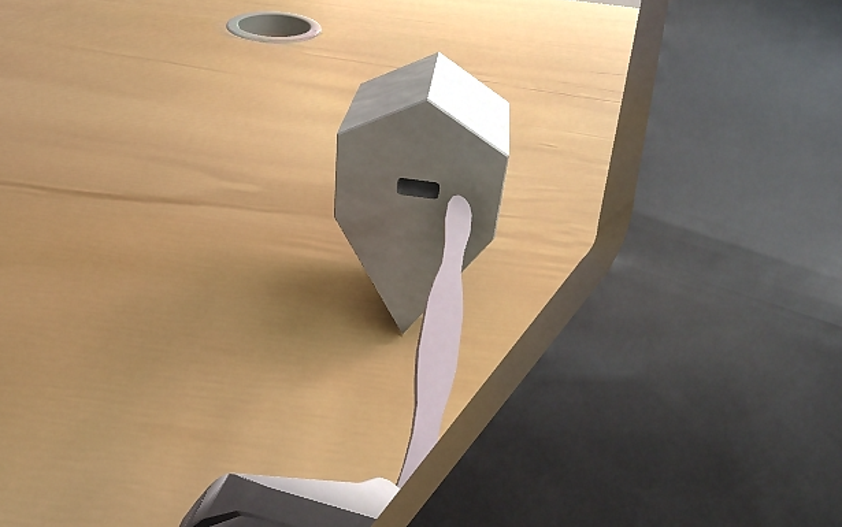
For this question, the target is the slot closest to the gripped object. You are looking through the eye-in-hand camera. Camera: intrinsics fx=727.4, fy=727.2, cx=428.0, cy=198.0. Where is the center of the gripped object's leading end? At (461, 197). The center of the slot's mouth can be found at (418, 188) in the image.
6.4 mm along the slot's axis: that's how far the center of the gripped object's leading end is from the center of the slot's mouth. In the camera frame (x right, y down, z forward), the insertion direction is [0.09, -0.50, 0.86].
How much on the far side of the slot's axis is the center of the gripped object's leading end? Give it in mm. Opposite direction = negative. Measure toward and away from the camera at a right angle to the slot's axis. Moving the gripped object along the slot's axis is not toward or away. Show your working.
Leading end at (461, 197), slot at (418, 188)
Gap along the axis ≈ 6.4 mm
Pushed straight in, it lands at (462, 186)
Its miss has a component of 9.2 px towards the camera
Scale that way ≈ 2.92 px/mm
Offset = 9.2 / 2.92 = 3.2 mm
Final answer: -3.2
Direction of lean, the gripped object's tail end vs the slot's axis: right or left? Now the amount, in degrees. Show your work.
Leading end at (461, 197)
50 mm back along its center line: (444, 309)
If it were straight, that would be at (450, 306)
The difference has a component of 5.1 px left
At about 4.34 px/mm, that's 5.1 / 4.34 = 1.2 mm
Its tail end leans asin(1.2 / 50) = 1° that way, so its leading end points right
Final answer: 1 degree left
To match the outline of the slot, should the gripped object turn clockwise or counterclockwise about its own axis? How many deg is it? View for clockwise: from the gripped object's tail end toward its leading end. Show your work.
Across its leading end, its midline runs from (454, 193) to (468, 201)
Matched to the slot, that would run from (453, 196) to (469, 198)
So it's rolled about 23° clockwise
Final answer: 23 degrees counterclockwise
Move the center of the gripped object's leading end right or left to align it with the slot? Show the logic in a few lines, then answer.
Leading end at (461, 197), slot at (418, 188)
Gap along the axis ≈ 6.4 mm
Pushed straight in, it lands at (462, 186)
Its miss has a component of 43.9 px right
Scale that way ≈ 3.36 px/mm
Offset = 43.9 / 3.36 = 13.1 mm
Final answer: Left
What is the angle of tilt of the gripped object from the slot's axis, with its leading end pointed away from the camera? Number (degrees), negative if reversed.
-2
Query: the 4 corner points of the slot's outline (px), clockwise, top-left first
(397, 177), (440, 182), (438, 199), (395, 194)
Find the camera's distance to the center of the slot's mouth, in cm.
21.8 cm
